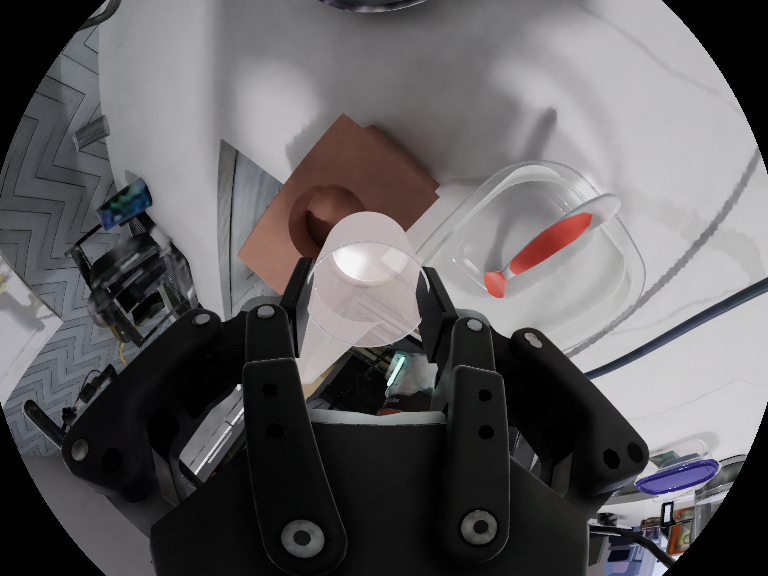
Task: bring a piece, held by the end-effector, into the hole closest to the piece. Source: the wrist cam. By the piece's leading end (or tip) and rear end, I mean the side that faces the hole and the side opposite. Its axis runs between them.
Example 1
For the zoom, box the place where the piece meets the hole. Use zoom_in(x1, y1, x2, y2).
zoom_in(240, 140, 490, 390)
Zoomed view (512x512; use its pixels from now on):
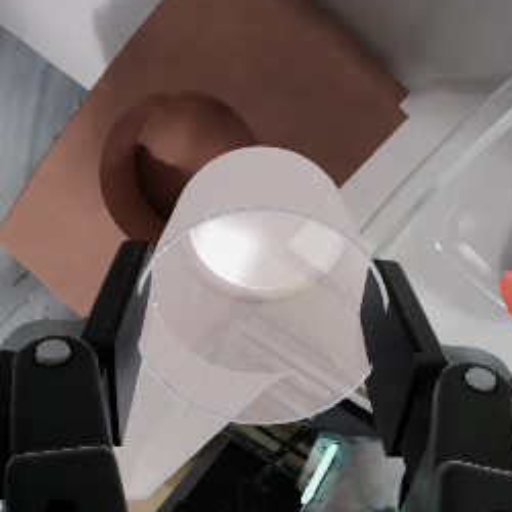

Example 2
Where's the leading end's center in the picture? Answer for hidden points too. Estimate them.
x=260, y=225

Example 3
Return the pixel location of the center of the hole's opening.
x=178, y=176

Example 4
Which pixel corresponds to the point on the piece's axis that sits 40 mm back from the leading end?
x=261, y=307

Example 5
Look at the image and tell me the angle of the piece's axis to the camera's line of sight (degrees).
23°

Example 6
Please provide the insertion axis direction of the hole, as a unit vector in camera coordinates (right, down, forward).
[0.08, -0.35, 0.93]

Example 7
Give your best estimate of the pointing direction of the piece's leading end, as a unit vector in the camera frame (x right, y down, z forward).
[-0.05, -0.52, 0.85]

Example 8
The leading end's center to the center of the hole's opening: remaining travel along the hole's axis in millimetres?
6 mm

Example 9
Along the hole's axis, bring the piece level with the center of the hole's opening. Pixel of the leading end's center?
x=263, y=220

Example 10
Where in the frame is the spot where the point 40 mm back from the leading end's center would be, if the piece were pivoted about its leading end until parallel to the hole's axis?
x=233, y=271

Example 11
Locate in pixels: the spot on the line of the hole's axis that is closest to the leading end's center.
x=171, y=179

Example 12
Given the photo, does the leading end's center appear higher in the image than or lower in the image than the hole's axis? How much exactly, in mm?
lower, 12 mm

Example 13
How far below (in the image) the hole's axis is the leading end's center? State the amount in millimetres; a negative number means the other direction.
12

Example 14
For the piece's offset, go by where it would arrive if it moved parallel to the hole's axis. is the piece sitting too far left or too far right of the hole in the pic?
too far right

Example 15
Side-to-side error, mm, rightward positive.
23 mm

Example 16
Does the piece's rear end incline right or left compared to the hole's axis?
right

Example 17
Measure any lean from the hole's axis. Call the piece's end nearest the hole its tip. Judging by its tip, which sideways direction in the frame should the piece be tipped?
Right

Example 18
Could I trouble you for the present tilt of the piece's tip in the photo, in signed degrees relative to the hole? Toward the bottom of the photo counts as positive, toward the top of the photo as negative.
-11°

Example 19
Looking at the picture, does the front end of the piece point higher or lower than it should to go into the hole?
higher
